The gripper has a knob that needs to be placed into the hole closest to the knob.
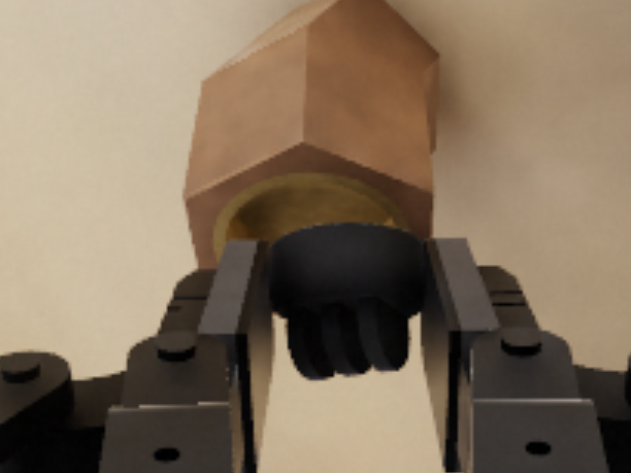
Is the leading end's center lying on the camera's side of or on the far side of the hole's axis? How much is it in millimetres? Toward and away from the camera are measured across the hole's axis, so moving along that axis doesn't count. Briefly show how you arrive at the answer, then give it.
Leading end at [347, 252], hole at [311, 245]
Gap along the axis ≈ 9.0 mm
Pushed straight in, it lands at [347, 214]
Its miss has a component of 31.9 px towards the camera
Scale that way ≈ 3.97 px/mm
Offset = 31.9 / 3.97 = 8.0 mm
=> Camera's side, 8.0 mm
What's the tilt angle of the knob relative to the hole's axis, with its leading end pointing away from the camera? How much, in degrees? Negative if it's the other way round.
-21
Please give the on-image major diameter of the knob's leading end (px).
162 px
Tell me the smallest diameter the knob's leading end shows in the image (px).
59 px
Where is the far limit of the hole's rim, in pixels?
[312, 301]
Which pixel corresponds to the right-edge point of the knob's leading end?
[429, 251]
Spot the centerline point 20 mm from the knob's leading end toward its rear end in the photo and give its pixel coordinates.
[349, 369]
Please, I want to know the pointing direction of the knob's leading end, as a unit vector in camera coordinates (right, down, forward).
[-0.02, -0.89, 0.45]
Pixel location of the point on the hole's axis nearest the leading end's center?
[310, 284]
